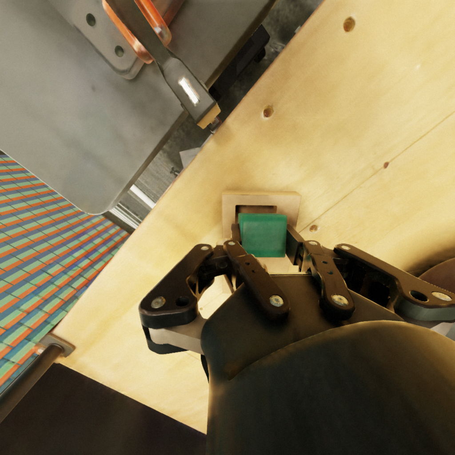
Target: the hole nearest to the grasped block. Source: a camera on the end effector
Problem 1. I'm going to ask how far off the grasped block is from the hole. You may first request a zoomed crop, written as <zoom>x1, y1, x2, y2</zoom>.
<zoom>220, 180, 320, 280</zoom>
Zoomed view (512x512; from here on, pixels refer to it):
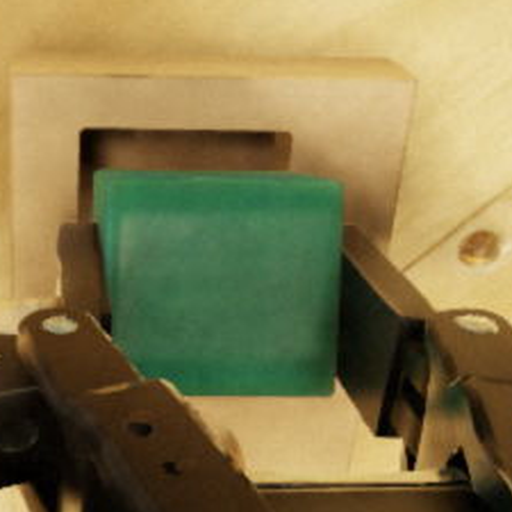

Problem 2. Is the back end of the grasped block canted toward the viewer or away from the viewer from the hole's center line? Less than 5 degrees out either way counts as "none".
toward

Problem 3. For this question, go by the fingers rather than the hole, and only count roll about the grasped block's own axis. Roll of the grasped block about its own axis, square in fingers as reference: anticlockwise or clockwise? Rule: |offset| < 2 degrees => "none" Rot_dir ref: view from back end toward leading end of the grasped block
none

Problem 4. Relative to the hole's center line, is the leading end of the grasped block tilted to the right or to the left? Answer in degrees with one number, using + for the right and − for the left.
-8.7

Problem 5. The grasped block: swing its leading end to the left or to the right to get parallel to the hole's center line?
right

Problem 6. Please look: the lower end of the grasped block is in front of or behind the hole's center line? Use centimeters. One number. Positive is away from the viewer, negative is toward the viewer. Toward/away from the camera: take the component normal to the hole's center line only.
+0.5
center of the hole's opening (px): (179, 222)
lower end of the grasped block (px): (192, 265)
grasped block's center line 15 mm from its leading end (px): (209, 277)
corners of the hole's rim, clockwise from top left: (79, 127), (293, 131), (271, 309), (75, 304)
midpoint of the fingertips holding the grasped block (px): (200, 266)
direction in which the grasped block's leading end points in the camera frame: [-0.03, -0.12, 0.99]
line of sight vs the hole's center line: 23.2 degrees
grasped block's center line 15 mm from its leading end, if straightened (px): (202, 301)
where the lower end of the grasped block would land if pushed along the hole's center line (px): (186, 242)
